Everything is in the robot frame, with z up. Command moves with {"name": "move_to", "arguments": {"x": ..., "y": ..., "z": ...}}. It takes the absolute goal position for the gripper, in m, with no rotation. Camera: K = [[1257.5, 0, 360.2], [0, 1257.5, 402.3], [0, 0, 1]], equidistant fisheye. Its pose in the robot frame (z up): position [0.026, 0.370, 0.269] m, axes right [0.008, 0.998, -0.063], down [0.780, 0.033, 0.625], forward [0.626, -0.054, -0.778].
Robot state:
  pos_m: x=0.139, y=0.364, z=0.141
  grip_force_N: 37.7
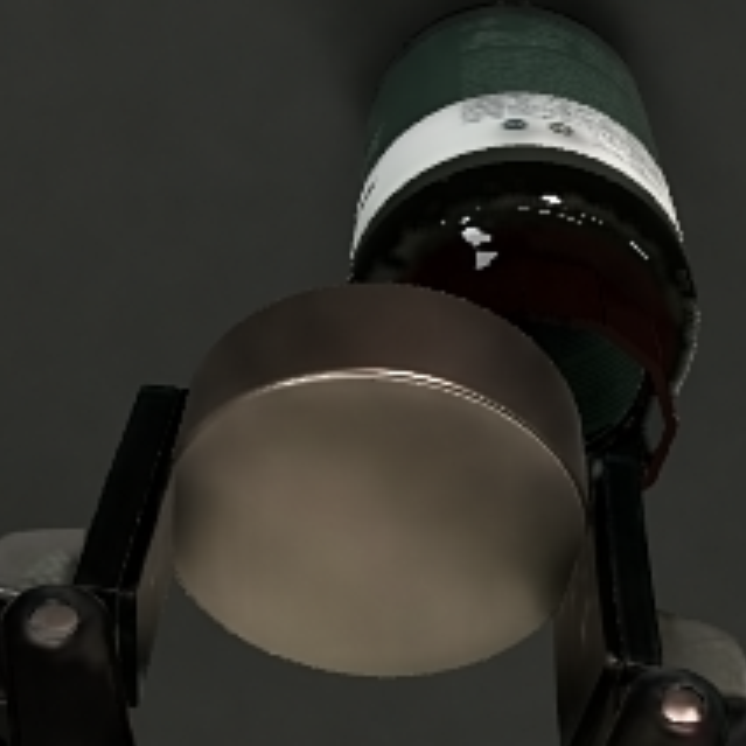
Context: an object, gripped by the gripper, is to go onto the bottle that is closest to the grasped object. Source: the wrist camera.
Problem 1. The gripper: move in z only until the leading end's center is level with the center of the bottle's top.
{"name": "move_to", "arguments": {"x": 0.139, "y": 0.364, "z": 0.115}}
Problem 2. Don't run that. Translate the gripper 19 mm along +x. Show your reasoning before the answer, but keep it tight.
Now at x=0.139, y=0.364, z=0.141
Move by x=0.019, y=0.000, z=0.000
x: 0.139 + 0.019 = 0.158
y: 0.364 + 0.000 = 0.364
z: 0.141 + 0.000 = 0.141
Answer: {"name": "move_to", "arguments": {"x": 0.158, "y": 0.364, "z": 0.141}}
